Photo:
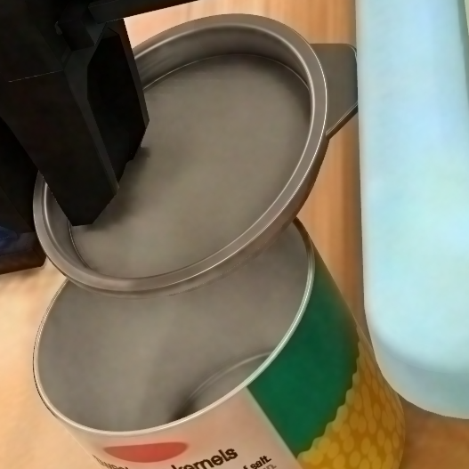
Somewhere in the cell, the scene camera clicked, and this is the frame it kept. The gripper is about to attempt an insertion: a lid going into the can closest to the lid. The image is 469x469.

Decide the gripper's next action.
Swing the lid's upper end 6 deg right and 8 deg farther from the camera, pivoting on its leading end. Move the lid 18.1 mm left and 14.6 mm closer to the camera. Then slide it straight in.
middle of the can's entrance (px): (165, 307)
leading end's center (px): (191, 174)
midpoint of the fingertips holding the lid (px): (75, 190)
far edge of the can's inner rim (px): (119, 230)
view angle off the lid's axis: 46 deg
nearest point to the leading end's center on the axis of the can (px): (137, 267)
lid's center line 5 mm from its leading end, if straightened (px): (180, 156)
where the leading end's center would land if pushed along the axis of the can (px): (217, 216)
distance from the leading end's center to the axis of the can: 23.2 mm
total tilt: 10 deg
